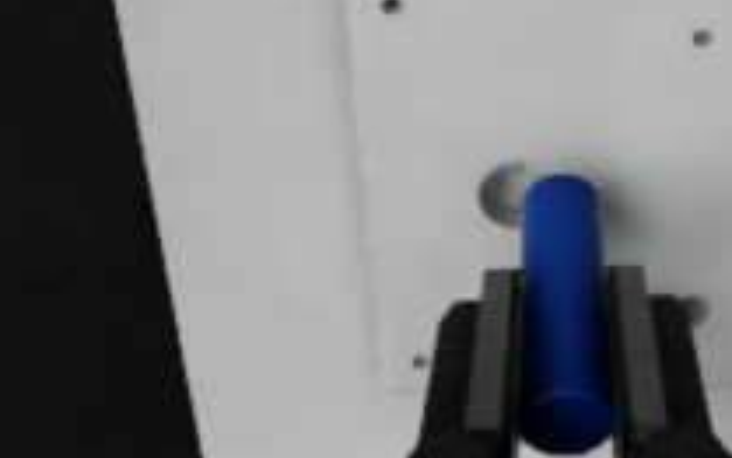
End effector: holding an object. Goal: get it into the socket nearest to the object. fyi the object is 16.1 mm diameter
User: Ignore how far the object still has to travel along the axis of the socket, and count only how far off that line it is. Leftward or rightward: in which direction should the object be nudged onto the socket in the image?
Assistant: Leftward
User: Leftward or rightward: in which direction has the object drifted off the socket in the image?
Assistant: Rightward
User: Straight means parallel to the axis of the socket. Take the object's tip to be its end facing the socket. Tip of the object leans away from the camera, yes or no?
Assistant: No
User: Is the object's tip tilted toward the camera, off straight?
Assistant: Yes.
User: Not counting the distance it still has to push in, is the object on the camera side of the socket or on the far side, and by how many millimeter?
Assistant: On the camera side, 3 mm.
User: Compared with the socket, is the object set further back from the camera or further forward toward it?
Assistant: Further forward
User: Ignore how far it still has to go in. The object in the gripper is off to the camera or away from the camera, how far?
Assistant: To the camera, 3 mm.
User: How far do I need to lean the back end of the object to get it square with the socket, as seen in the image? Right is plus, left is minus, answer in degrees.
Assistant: -2°
